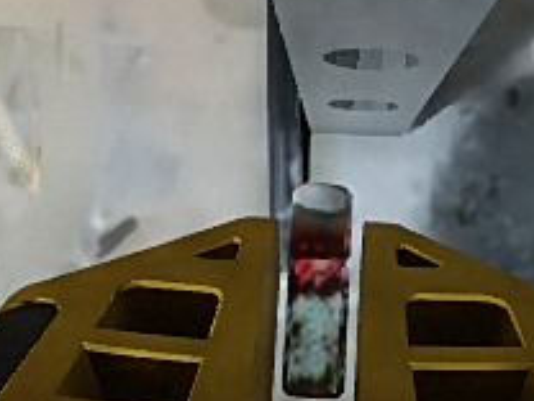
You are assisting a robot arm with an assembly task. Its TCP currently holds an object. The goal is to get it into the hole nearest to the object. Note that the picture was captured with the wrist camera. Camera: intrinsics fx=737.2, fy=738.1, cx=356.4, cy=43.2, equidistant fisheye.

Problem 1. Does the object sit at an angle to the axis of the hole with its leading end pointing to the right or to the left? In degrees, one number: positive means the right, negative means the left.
0
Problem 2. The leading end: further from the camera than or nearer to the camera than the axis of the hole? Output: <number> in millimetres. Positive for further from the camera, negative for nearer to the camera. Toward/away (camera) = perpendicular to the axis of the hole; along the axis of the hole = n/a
-2
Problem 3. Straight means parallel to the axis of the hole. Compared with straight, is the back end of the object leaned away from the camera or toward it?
Toward the camera
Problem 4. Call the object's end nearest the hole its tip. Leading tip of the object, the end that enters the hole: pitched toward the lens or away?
Away
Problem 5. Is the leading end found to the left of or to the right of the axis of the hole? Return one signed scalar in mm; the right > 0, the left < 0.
-6
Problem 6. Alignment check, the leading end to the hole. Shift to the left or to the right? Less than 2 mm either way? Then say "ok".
right
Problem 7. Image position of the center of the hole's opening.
(371, 60)
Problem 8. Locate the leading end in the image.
(323, 188)
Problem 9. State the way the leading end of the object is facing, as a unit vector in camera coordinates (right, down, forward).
[0.04, -0.91, 0.41]
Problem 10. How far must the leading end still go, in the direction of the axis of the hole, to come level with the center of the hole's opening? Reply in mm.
19 mm
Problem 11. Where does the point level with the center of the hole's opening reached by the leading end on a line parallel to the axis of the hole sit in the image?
(330, 54)
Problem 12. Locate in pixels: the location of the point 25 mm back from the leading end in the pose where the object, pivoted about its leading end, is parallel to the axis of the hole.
(315, 368)
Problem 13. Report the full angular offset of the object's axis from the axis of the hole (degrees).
10 deg
